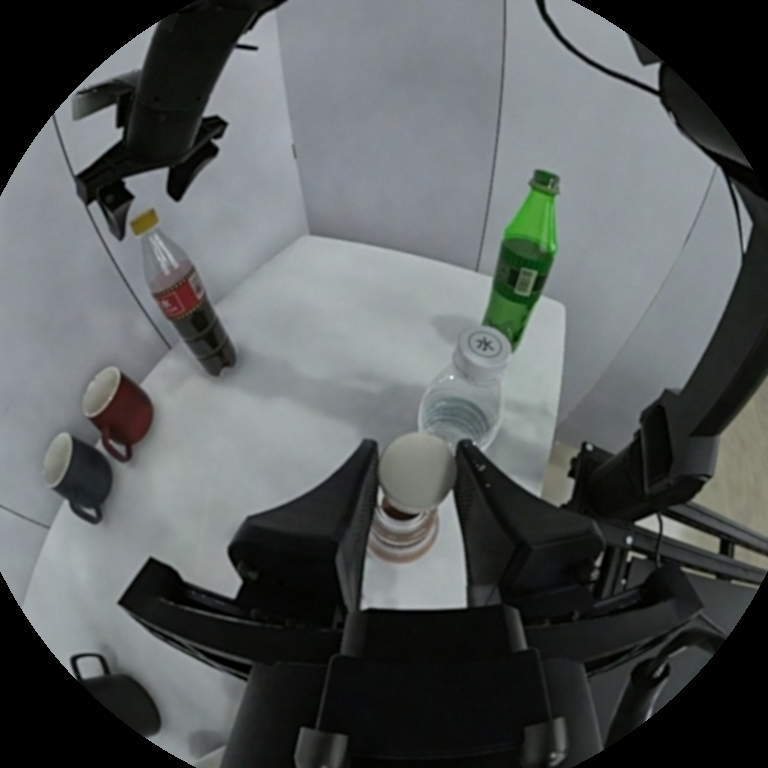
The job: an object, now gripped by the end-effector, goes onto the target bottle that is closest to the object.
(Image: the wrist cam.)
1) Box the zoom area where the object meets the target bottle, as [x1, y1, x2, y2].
[330, 410, 470, 550]
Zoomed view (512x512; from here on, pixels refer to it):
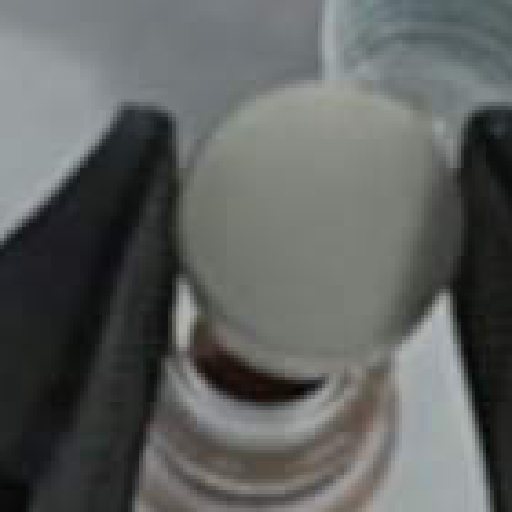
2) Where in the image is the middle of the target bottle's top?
[267, 321]
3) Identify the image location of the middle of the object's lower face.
[314, 247]
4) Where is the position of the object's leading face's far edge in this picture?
[335, 125]
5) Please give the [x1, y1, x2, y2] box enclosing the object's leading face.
[181, 124, 446, 377]
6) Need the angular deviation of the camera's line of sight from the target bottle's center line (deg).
13°
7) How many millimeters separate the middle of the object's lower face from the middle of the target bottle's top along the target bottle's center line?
Hard to tell from nearly end-on: about 0 to 14 mm. A look from the side would settle it.
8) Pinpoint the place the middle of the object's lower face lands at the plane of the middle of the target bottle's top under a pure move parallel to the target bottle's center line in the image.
[313, 253]
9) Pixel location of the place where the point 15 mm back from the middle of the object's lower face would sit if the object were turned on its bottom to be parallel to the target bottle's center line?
[324, 206]
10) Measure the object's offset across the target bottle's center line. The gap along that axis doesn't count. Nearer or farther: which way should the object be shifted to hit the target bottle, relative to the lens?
Nearer
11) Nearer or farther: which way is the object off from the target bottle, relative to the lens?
Farther
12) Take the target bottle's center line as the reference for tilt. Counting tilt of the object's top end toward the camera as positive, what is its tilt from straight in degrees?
3°
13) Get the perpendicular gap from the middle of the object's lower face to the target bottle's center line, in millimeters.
10.2 mm
